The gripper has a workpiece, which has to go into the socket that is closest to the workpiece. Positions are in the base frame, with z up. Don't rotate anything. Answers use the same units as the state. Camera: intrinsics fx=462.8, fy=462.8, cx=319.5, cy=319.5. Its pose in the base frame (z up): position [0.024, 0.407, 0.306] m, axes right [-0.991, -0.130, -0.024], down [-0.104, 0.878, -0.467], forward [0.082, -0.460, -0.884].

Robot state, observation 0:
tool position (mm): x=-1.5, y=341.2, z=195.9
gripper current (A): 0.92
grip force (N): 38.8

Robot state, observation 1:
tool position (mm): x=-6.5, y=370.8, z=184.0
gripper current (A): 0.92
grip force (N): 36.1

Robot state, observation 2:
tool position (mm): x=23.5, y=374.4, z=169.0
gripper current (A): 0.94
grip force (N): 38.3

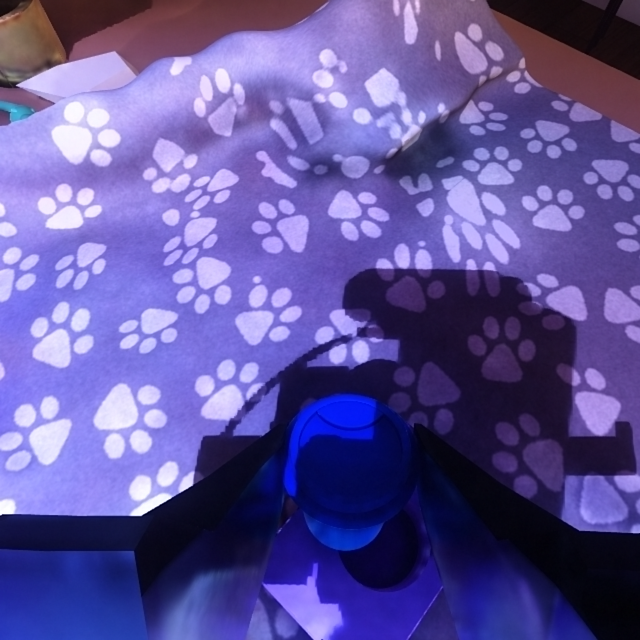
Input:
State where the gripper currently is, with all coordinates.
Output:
x=23.5, y=374.4, z=169.0
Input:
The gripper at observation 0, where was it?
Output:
x=-1.5, y=341.2, z=195.9
